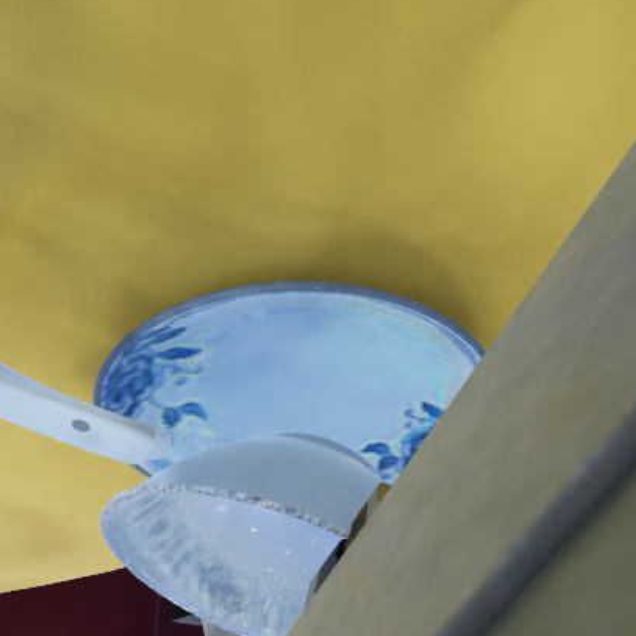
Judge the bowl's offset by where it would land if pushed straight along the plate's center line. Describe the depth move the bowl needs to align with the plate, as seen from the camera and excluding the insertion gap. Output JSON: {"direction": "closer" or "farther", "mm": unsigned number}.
{"direction": "farther", "mm": 20.5}
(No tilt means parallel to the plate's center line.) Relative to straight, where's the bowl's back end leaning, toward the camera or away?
It's leaning toward the camera.
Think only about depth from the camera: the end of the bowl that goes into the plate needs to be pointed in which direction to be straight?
Toward the camera
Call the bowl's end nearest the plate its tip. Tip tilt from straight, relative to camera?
8° away from the camera.
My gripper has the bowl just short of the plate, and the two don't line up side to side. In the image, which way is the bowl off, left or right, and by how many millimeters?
Right, 5.0 mm
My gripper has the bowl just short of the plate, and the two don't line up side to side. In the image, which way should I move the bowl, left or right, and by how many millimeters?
Left, 5.0 mm
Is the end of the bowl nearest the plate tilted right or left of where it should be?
right
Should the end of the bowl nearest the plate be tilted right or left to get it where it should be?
left
